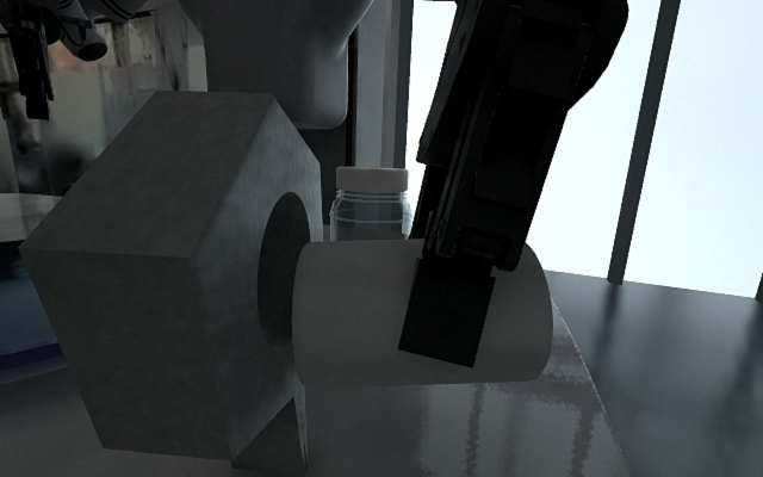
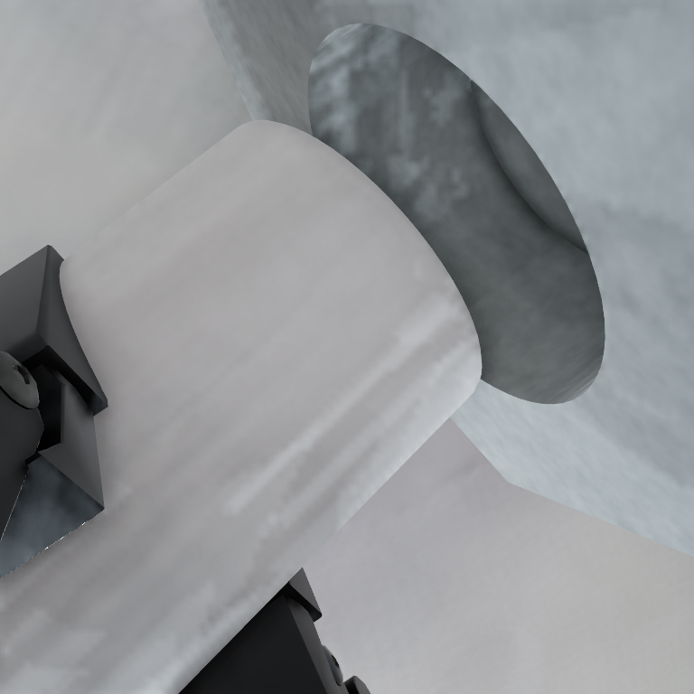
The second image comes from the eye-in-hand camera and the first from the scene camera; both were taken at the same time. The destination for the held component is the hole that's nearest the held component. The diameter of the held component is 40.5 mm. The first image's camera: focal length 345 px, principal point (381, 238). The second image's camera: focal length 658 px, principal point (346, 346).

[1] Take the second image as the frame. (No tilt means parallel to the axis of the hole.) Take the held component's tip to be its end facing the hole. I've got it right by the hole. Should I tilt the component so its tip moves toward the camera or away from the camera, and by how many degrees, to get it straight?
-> Tip toward the camera, 2°
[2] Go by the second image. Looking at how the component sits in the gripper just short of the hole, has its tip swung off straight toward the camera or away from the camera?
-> Its tip has swung 2° away from the camera.
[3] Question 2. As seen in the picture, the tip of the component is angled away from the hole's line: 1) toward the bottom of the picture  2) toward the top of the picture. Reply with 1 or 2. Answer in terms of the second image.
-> 2
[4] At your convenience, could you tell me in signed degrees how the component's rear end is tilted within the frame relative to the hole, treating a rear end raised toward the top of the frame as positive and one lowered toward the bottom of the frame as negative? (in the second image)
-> -6°
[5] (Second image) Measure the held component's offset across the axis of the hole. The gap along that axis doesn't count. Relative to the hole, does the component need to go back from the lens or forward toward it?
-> Forward toward the lens, 13.0 mm.
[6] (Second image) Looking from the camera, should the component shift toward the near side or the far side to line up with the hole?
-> Near side
